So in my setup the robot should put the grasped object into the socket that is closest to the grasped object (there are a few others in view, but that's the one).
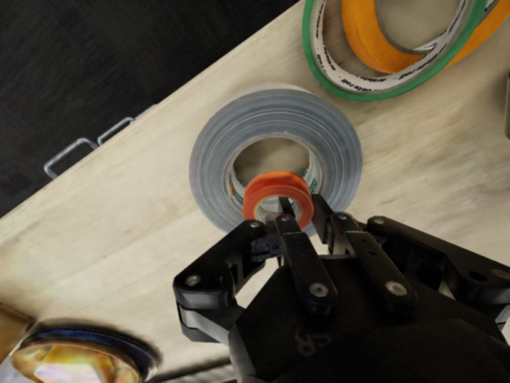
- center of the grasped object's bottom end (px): (276, 197)
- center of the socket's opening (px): (274, 183)
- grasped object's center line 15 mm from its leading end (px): (278, 210)
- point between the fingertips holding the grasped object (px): (299, 206)
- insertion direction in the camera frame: [0.00, -0.53, 0.85]
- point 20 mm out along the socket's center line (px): (276, 196)
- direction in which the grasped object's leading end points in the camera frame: [0.00, -0.61, 0.79]
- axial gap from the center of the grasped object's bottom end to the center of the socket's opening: 4.4 mm
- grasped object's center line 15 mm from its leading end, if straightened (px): (278, 208)
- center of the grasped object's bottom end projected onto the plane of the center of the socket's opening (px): (276, 194)
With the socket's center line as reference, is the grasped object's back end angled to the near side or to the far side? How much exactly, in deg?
far side, 5.5 degrees
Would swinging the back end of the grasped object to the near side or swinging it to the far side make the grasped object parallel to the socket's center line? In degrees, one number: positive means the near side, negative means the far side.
5.5
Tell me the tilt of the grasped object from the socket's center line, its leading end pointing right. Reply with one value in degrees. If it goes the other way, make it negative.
1.4
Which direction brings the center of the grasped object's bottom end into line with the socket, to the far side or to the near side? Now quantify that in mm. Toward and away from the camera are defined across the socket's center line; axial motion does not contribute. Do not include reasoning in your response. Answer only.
near side, 11.4 mm
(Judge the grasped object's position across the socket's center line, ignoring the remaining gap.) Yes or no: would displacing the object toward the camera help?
Yes
